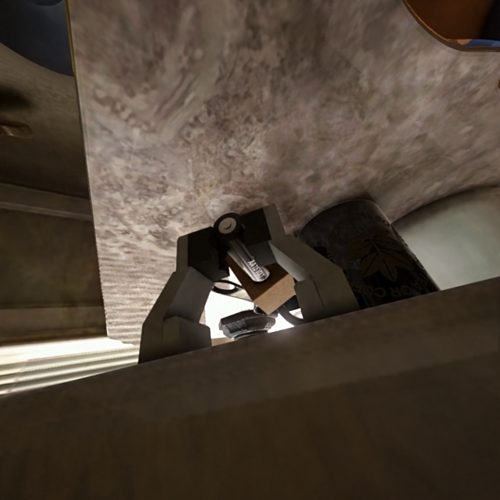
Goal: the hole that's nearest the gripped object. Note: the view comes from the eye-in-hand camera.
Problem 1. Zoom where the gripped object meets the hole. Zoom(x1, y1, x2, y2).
zoom(220, 210, 320, 310)
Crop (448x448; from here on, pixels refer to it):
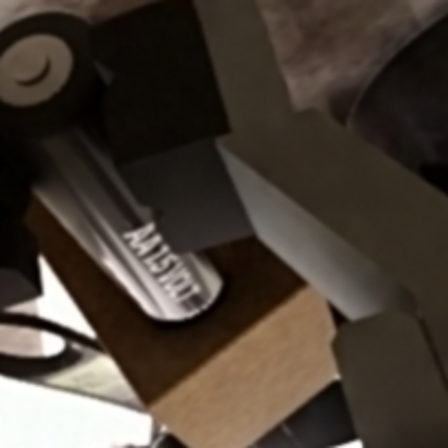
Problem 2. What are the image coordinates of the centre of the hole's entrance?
[172, 269]
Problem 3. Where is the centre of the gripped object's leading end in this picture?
[176, 271]
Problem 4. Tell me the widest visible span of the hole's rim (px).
125
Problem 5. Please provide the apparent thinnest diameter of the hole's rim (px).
112
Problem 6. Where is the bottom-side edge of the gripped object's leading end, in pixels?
[177, 321]
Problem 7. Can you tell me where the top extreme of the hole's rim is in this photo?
[171, 213]
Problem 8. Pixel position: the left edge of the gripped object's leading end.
[126, 277]
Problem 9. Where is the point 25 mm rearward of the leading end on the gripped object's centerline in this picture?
[118, 191]
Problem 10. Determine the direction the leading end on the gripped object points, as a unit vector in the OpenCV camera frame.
[0.30, 0.46, 0.84]
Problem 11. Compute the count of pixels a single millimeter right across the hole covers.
7.0
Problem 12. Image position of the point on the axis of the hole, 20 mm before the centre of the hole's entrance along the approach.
[130, 208]
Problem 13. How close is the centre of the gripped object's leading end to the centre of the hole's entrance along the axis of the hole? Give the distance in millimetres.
2 mm
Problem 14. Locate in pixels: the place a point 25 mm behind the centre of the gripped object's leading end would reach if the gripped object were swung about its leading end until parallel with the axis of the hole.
[120, 190]
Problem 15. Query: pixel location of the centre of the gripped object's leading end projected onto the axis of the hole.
[168, 263]
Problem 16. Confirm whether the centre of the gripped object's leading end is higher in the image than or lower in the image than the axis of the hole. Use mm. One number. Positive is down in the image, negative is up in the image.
+1
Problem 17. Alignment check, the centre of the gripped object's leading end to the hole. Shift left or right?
Left
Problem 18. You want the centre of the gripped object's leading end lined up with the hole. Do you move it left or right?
Left
